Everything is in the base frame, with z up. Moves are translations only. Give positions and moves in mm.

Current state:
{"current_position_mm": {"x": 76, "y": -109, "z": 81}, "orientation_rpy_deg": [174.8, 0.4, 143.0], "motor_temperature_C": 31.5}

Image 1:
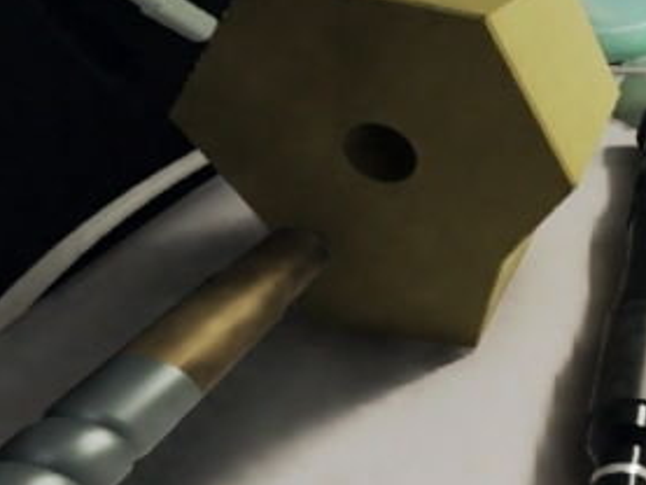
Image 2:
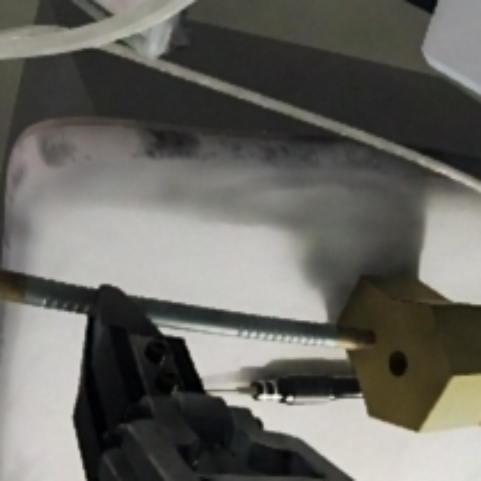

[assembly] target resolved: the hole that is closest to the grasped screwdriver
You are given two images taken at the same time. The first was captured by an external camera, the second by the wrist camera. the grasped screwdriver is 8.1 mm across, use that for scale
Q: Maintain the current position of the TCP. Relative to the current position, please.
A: {"x": 0, "y": 0, "z": 0}
